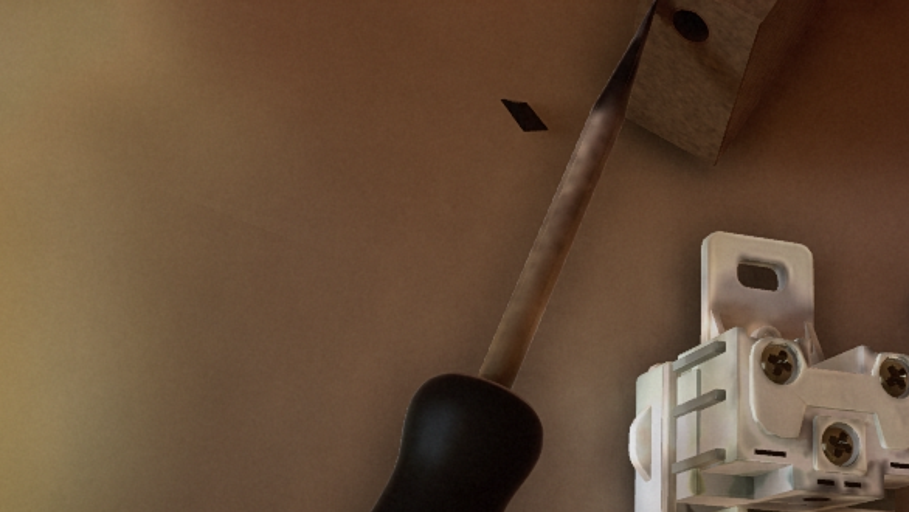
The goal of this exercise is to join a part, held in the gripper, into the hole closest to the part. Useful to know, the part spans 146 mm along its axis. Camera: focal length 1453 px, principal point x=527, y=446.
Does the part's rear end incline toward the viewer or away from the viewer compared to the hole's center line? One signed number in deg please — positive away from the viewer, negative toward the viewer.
2
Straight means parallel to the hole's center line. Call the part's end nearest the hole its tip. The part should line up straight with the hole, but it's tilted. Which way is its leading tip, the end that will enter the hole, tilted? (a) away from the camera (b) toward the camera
b
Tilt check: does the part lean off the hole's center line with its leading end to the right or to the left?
left
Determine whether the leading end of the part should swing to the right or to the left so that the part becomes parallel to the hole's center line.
right
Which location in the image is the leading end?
x=654, y=4
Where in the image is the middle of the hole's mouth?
x=690, y=26
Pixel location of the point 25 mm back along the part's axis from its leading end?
x=592, y=150
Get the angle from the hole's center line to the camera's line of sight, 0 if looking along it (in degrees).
54
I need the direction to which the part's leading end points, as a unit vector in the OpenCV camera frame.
[0.37, -0.89, 0.27]
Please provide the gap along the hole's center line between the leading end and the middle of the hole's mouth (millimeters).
1
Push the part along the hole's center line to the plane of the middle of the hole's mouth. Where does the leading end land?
x=657, y=0
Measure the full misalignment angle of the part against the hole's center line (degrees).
12
